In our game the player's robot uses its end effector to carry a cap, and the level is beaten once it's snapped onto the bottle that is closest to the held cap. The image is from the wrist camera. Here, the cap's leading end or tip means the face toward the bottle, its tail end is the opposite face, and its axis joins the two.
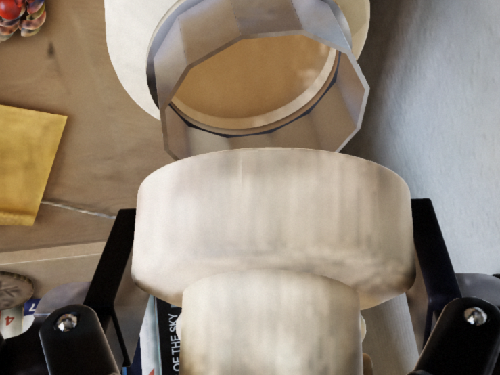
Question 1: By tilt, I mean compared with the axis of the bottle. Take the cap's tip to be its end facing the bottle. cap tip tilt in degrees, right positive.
15.0

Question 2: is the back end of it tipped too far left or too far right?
left

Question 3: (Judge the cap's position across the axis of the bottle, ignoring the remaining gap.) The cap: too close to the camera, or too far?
Too close

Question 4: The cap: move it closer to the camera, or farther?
Farther

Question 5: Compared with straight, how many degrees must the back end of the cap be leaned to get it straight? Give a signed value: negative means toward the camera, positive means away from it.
-18.5°

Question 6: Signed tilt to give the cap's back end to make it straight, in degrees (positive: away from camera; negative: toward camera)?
-18.5°

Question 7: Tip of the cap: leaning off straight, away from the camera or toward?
Toward

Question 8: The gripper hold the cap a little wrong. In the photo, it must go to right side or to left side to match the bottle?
Right side

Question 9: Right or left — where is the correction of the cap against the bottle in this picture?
Right

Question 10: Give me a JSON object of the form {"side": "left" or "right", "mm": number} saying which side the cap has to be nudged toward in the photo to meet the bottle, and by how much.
{"side": "right", "mm": 4.2}
